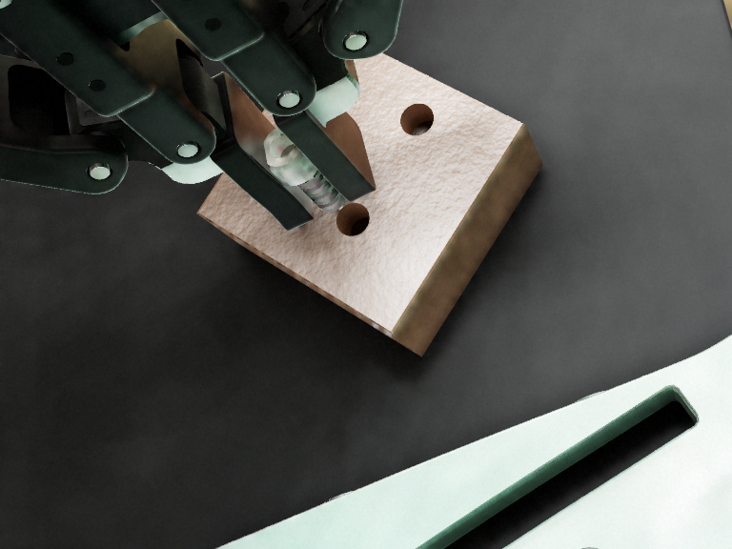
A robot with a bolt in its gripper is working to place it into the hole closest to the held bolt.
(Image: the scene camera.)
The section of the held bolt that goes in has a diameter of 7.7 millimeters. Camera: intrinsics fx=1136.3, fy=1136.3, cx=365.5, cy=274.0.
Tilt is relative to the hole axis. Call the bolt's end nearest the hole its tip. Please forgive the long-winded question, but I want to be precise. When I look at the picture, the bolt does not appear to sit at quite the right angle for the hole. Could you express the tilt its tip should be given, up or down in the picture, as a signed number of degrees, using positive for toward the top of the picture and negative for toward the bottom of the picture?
+11°

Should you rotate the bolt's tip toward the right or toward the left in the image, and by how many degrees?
Toward the left, 8°

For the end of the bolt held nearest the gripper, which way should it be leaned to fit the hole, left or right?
right

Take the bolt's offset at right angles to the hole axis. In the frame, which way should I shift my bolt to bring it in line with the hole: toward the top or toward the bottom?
bottom

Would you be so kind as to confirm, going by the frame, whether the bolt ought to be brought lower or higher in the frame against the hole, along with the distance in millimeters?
Lower, 2.0 mm

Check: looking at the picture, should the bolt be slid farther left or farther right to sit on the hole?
Farther right
